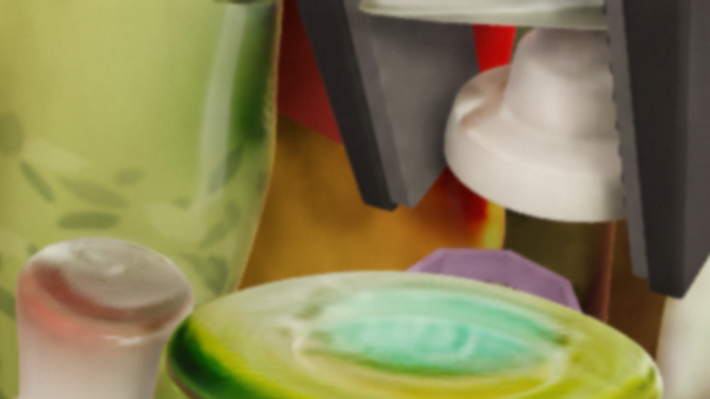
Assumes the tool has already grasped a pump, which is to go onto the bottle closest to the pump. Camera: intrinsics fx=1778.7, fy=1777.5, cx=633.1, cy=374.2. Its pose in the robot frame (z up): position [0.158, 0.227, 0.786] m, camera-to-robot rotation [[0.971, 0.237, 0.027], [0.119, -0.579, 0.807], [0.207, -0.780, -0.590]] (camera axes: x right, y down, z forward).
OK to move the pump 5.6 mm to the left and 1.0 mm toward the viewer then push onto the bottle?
No. Swing the pump's tail end 5° to the right, pivoting on its lower end. Then make that move, and push it straight on.
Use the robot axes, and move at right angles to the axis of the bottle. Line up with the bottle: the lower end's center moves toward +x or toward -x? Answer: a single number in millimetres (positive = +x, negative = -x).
-5.5
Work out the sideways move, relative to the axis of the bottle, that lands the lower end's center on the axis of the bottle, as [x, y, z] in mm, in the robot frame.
[-5.5, -1.4, 0.0]
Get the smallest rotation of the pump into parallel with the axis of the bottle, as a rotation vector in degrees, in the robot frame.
[0, 5, 0]
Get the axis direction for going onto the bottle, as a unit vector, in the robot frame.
[0.00, 0.00, -1.00]
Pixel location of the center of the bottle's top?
(491, 301)
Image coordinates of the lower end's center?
(563, 163)
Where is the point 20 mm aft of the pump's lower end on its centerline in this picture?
(580, 22)
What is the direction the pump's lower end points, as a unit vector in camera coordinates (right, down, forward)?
[-0.12, 0.80, 0.59]
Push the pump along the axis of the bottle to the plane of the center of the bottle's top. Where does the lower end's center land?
(532, 305)
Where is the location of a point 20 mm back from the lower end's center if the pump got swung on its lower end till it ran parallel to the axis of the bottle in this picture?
(593, 25)
